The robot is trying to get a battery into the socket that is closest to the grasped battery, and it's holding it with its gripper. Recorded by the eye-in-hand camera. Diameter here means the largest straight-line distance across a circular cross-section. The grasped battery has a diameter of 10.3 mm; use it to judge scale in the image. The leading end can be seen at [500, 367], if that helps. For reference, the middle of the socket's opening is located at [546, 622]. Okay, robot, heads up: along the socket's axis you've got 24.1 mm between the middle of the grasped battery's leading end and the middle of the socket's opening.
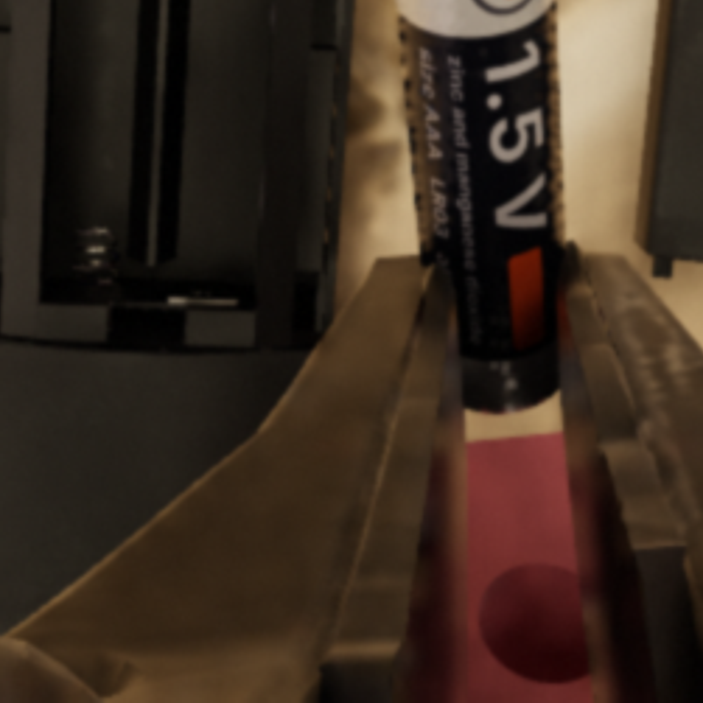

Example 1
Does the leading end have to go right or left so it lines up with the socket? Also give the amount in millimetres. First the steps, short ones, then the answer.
Leading end at [500, 367], socket at [546, 622]
Gap along the axis ≈ 24.1 mm
Pushed straight in, it lands at [455, 556]
Its miss has a component of 105.0 px left
Scale that way ≈ 12.45 px/mm
Offset = 105.0 / 12.45 = 8.4 mm
=> Right, 8.4 mm

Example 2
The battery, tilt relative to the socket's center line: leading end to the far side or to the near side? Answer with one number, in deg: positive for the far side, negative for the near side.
-4

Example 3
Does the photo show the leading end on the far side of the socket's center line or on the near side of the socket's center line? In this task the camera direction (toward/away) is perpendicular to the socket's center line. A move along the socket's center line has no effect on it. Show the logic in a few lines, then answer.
Leading end at [500, 367], socket at [546, 622]
Gap along the axis ≈ 24.1 mm
Pushed straight in, it lands at [455, 556]
Its miss has a component of 37.3 px to the far side
Scale that way ≈ 10.43 px/mm
Offset = 37.3 / 10.43 = 3.6 mm
=> Far side

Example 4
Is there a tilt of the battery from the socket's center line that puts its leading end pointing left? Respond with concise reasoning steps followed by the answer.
Leading end at [500, 367]
30 mm back along its center line: [477, 29]
If it were straight, that would be at [573, 67]
The difference has a component of 103.7 px left
At about 15.53 px/mm, that's 103.7 / 15.53 = 6.7 mm
Its rear end leans asin(6.7 / 30) = 13° that way, so its leading end points right
=> No
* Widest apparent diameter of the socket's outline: 139 px
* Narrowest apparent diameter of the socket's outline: 116 px
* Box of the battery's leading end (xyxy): [431, 320, 570, 417]
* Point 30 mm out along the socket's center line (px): [618, 384]
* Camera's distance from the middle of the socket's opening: 16.8 cm
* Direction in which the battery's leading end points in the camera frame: [0.06, 0.81, 0.58]
